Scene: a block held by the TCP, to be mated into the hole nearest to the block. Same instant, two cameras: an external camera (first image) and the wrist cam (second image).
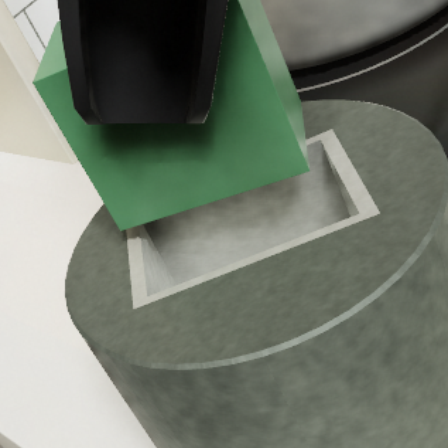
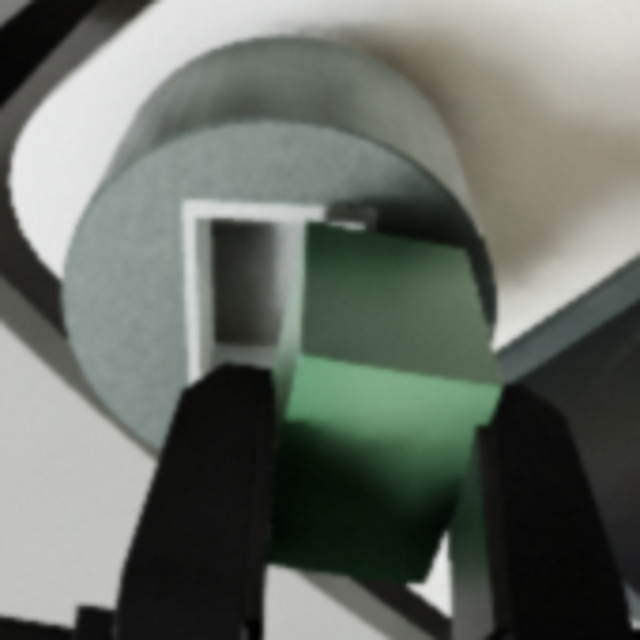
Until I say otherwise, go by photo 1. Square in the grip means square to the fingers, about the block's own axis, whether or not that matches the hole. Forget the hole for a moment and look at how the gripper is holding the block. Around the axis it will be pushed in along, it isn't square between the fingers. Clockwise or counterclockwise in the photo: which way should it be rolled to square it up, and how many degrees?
counterclockwise, 7 degrees
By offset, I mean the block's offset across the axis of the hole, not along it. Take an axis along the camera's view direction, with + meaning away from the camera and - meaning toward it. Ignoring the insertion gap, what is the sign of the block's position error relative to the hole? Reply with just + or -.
+
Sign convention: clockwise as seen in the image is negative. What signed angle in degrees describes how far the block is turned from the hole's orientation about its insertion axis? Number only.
-10
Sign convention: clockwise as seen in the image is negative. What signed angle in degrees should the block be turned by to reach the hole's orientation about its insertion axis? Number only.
10
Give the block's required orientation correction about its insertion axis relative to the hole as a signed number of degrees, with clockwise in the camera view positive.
-10°
